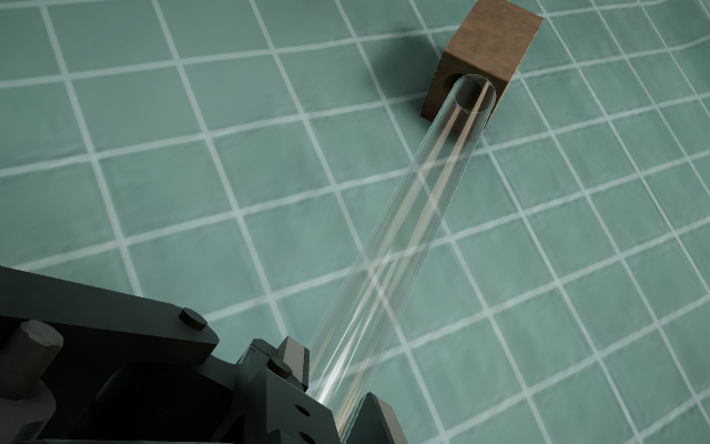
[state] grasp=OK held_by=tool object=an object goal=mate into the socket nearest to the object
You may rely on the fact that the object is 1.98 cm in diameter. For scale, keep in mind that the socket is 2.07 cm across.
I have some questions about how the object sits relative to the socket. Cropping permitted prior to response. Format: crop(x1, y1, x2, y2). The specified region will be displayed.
crop(380, 20, 600, 240)
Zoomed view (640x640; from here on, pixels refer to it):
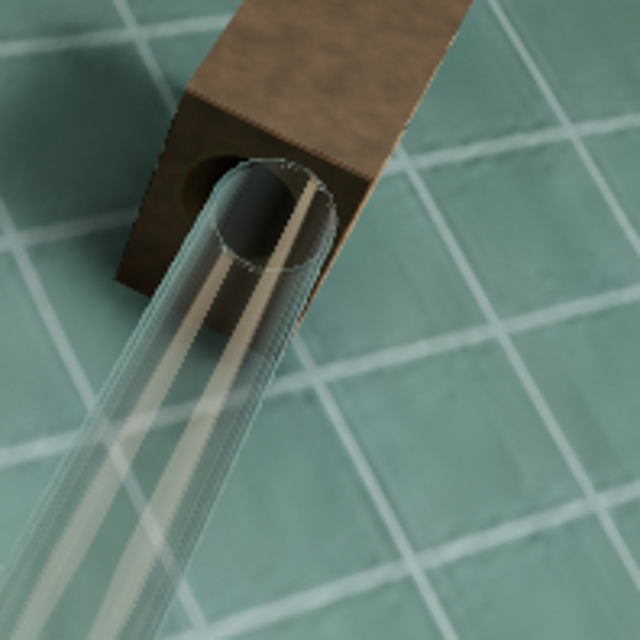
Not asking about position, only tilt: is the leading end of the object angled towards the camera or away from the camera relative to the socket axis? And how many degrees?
Away, 13.2°
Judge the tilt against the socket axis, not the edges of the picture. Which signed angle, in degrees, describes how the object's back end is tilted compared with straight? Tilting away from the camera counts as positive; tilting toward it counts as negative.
-13.2°
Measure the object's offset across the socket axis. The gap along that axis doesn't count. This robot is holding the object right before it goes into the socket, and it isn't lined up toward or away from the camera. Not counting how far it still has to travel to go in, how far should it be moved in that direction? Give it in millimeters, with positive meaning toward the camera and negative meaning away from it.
-15 mm
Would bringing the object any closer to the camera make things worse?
Yes
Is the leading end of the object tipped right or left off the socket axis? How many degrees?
Left, 1.9°
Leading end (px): [272, 216]
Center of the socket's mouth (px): [239, 207]
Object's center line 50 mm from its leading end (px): [186, 389]
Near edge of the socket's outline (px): [264, 166]
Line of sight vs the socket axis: 43.3°
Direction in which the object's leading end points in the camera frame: [0.37, -0.61, 0.70]
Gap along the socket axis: 14 mm
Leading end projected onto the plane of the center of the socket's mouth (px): [305, 161]
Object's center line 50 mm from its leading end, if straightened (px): [143, 435]
